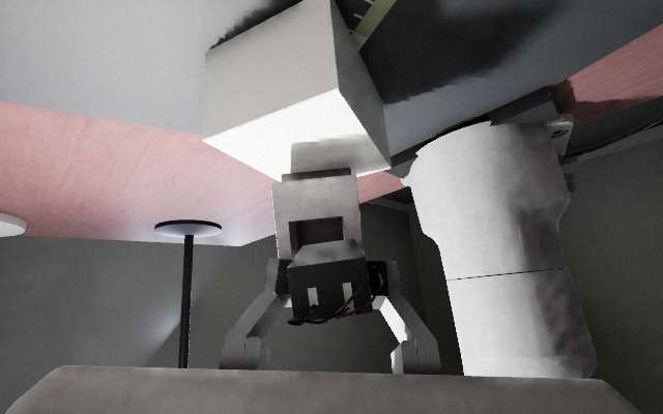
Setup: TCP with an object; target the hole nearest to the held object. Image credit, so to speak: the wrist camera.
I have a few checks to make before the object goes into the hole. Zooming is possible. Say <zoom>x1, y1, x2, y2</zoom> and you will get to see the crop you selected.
<zoom>240, 160, 400, 320</zoom>
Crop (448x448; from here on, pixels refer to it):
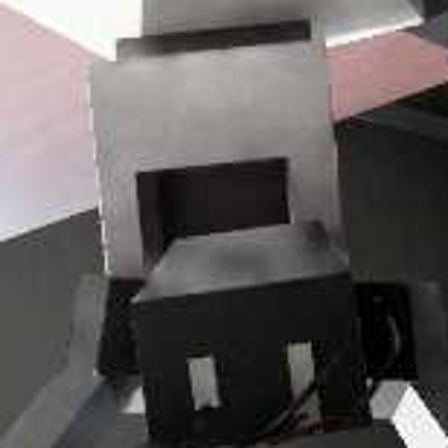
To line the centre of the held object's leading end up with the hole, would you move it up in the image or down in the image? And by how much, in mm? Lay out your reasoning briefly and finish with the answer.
Leading end at (254, 277), hole at (216, 220)
Gap along the axis ≈ 16.9 mm
Pushed straight in, it lands at (254, 263)
Its miss has a component of 43.2 px down in the image
Scale that way ≈ 4.63 px/mm
Offset = 43.2 / 4.63 = 9.3 mm
Answer: 9.3 mm up
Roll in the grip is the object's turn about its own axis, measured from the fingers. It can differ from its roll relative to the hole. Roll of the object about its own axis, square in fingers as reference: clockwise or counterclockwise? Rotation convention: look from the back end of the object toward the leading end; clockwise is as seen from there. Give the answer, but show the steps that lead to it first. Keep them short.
Across its leading end, its midline runs from (181, 287) to (327, 266)
Square in the fingers, that would run from (180, 275) to (327, 278)
So it's rolled about 9° counterclockwise
Answer: Counterclockwise
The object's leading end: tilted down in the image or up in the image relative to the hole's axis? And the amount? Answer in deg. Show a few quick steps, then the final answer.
Leading end at (254, 277)
50 mm back along its center line: (251, 349)
If it were straight, that would be at (250, 342)
The difference has a component of 7.0 px down in the image
At about 7.45 px/mm, that's 7.0 / 7.45 = 0.9 mm
Its back end leans asin(0.9 / 50) = 1° that way, so its leading end points up in the image
Answer: 1° up
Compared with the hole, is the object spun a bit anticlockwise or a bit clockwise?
anticlockwise
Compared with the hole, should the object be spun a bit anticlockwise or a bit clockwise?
clockwise
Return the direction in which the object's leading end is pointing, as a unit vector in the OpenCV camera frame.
[0.01, -0.02, 1.00]
